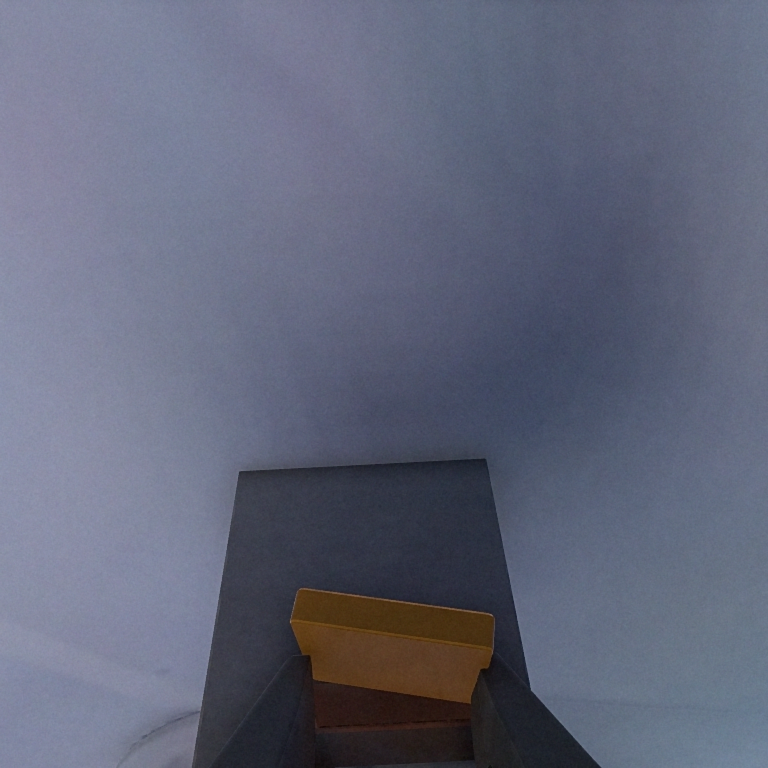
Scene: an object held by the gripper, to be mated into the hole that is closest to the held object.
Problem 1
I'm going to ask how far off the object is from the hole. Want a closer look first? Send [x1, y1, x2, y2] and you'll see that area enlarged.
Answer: [280, 378, 670, 768]
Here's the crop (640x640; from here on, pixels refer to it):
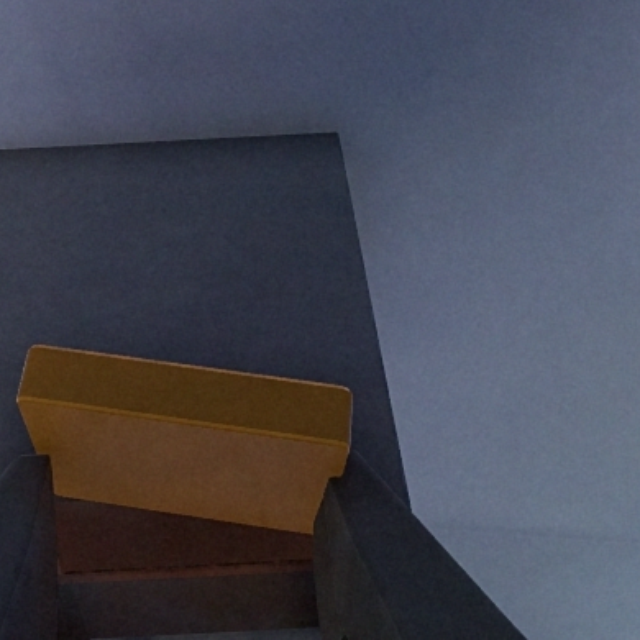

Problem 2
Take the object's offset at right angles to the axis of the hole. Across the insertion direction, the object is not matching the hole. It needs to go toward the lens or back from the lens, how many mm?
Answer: Toward the lens, 2.4 mm.

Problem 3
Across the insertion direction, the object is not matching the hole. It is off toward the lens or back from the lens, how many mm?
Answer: Back from the lens, 2.4 mm.

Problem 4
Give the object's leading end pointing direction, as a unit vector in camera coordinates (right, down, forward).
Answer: [0.03, 0.62, 0.79]

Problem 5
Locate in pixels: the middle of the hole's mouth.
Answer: (192, 530)

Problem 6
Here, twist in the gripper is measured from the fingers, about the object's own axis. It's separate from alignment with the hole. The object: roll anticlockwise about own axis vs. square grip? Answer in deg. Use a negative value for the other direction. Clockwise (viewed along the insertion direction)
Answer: -10

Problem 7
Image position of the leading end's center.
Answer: (189, 490)

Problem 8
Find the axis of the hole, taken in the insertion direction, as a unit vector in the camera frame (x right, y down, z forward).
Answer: [0.04, 0.75, 0.66]

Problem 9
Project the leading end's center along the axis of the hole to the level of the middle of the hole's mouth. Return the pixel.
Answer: (190, 506)

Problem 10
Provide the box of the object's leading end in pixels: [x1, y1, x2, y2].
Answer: [51, 445, 328, 537]

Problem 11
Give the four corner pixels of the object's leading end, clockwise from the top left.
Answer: (61, 445), (328, 485), (325, 537), (51, 495)

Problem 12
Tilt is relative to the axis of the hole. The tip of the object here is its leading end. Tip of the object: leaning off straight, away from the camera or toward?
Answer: Away

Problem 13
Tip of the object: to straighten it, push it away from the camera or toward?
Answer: Toward

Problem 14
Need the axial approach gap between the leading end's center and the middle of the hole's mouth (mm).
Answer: 3.2 mm

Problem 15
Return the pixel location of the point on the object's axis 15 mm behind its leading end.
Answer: (186, 438)

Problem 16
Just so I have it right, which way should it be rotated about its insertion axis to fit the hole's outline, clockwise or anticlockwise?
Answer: Anticlockwise

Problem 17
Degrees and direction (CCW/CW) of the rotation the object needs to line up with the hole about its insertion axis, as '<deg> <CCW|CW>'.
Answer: 11 CCW
